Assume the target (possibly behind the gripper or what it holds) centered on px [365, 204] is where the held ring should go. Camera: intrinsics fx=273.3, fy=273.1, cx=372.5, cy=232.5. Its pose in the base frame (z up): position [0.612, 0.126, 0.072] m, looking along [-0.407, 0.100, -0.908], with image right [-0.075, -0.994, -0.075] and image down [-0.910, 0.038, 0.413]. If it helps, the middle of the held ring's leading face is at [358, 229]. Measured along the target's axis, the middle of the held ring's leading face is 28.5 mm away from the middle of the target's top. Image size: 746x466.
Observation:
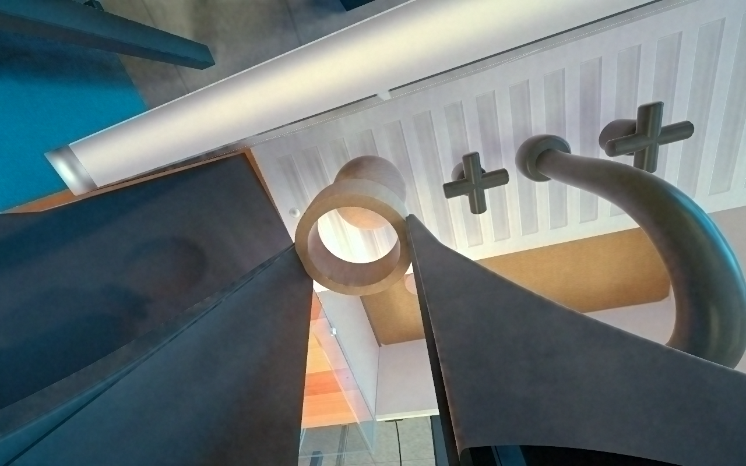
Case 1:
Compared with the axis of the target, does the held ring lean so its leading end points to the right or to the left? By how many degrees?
Left, 2.3°
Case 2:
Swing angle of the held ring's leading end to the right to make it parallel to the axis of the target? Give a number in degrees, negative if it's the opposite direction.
+2.3
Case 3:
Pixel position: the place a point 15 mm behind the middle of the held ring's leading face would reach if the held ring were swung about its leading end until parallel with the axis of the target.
[352, 246]
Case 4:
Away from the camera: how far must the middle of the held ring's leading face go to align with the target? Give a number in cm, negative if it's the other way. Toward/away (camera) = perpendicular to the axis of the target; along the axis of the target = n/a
-0.06
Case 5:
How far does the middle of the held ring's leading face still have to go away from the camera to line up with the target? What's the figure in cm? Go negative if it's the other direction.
-0.06
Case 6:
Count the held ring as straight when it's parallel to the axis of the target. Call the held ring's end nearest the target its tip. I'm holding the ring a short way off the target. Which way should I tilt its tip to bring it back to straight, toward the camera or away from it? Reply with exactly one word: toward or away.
away
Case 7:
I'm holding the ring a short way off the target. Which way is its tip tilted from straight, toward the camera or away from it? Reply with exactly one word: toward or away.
toward
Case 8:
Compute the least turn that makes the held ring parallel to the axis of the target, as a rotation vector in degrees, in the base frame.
[-1, 4, 0]
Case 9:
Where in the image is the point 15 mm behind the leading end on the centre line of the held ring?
[353, 249]
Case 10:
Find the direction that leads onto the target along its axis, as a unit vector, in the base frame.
[0.00, 0.00, -1.00]
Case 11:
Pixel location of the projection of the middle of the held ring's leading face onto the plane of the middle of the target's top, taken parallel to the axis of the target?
[365, 205]
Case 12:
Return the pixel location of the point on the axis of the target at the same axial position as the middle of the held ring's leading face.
[358, 228]
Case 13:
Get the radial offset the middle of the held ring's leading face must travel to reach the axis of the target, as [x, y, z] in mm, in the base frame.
[0.6, -0.2, 0.0]
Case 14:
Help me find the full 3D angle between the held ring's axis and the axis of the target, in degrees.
3.9°
